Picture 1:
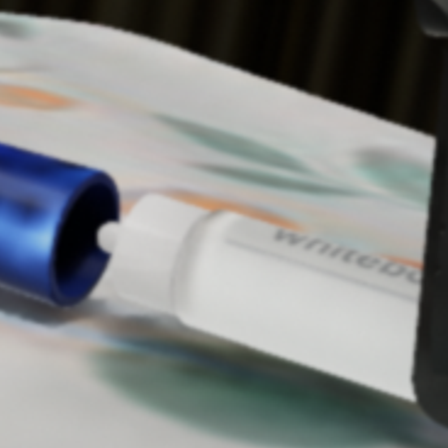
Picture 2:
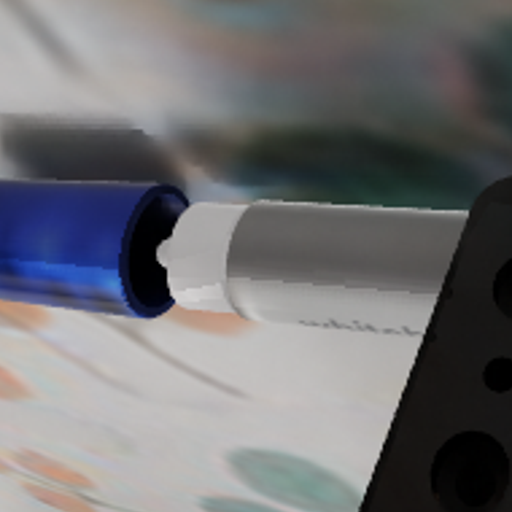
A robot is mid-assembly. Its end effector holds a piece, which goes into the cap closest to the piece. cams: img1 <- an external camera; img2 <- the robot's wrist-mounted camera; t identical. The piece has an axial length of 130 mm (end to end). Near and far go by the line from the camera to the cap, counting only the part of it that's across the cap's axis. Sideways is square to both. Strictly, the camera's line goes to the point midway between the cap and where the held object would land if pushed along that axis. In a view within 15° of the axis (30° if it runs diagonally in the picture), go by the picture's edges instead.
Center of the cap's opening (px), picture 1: (85, 240)
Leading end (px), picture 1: (99, 233)
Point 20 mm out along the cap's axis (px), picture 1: (240, 289)
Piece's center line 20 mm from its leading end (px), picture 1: (254, 282)
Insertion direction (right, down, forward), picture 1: [-0.84, -0.30, 0.45]
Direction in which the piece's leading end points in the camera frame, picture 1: [-0.84, -0.30, 0.45]
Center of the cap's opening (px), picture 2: (161, 250)
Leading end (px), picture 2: (159, 252)
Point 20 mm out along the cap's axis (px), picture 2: (301, 261)
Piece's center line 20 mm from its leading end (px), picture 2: (301, 263)
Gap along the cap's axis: 0.9 mm
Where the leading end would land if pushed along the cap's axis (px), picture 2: (153, 251)
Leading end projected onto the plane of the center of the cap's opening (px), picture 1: (93, 231)
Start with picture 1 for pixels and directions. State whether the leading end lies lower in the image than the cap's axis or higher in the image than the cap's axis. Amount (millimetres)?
1.3 mm higher
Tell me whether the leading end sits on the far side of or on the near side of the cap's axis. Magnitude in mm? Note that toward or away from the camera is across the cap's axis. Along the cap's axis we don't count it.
1.1 mm to the far side
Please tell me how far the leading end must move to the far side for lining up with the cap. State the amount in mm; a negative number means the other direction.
-1.1
